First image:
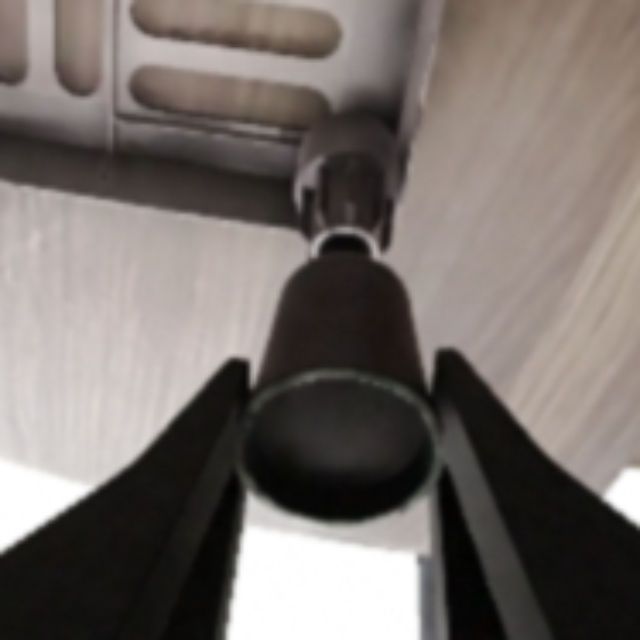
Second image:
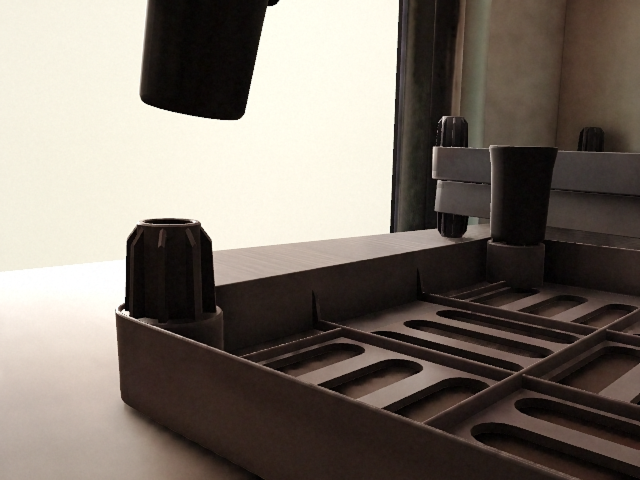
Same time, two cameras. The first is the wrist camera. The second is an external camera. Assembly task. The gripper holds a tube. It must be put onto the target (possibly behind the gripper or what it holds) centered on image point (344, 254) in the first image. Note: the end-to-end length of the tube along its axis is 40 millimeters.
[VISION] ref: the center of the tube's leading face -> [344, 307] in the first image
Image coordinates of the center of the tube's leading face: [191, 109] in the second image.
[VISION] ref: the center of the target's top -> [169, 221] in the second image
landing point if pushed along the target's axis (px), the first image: [347, 223]
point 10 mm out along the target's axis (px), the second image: [169, 177]
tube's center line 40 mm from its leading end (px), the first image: [338, 456]
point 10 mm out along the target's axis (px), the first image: [343, 286]
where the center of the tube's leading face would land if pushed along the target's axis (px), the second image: [192, 224]
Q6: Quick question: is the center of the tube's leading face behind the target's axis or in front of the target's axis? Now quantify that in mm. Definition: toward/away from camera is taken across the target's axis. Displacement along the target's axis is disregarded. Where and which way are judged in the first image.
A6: in front, 7.9 mm
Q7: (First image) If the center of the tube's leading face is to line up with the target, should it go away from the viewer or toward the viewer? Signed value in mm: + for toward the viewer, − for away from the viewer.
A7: -7.9
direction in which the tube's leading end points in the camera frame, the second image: [-0.20, 0.94, 0.27]
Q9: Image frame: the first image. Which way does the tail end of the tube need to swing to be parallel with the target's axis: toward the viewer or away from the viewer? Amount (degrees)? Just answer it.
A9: away, 13 degrees
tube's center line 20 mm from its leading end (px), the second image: [205, 13]
